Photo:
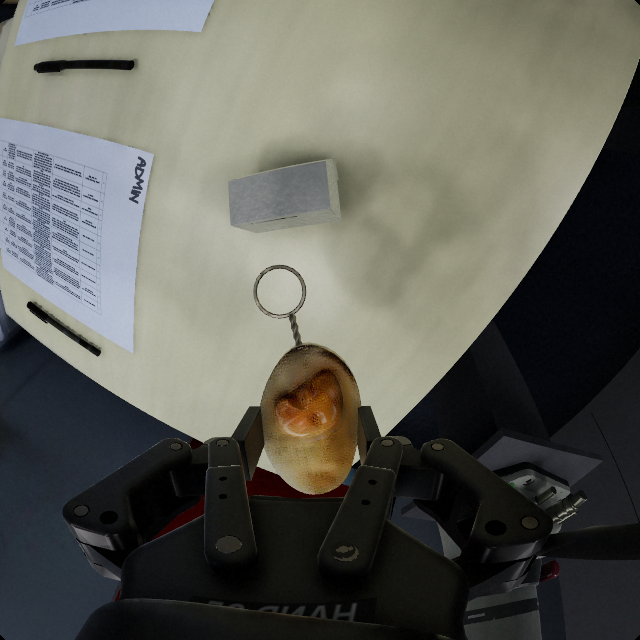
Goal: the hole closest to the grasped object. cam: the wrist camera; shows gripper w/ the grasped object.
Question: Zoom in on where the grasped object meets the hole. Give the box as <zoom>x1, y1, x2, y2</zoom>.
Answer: <zoom>120, 180, 470, 530</zoom>
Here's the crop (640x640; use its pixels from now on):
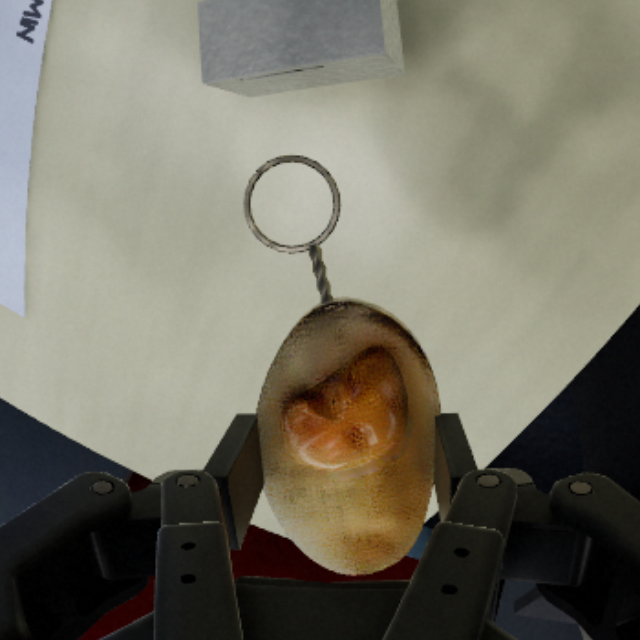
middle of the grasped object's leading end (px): (287, 155)
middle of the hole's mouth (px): (280, 73)
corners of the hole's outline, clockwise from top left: (237, 80), (323, 65), (325, 66), (241, 81)
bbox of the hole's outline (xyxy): [237, 65, 325, 81]
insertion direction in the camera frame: [-0.09, -0.99, -0.12]
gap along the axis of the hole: 25.1 mm
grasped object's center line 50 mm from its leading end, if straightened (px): (307, 341)
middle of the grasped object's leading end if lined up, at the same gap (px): (288, 158)
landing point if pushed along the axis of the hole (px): (278, 61)
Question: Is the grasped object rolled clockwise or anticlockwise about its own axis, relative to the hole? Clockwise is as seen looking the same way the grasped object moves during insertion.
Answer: clockwise
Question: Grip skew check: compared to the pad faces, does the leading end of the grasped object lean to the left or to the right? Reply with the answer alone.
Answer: left
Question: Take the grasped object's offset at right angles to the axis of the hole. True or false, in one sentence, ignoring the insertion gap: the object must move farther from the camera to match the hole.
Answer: True, it must move farther from the camera.
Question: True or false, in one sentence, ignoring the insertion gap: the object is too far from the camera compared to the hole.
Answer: False, it is not too far from the camera.
